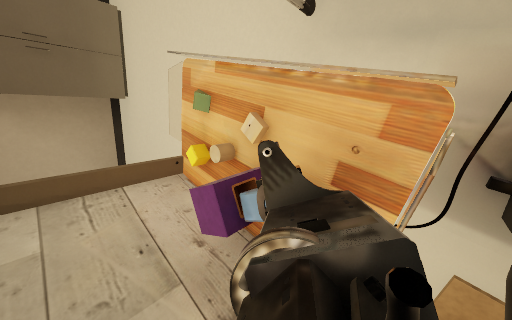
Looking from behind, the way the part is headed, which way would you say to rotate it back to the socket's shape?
Counterclockwise.
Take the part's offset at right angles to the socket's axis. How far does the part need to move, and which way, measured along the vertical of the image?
8 mm toward the top
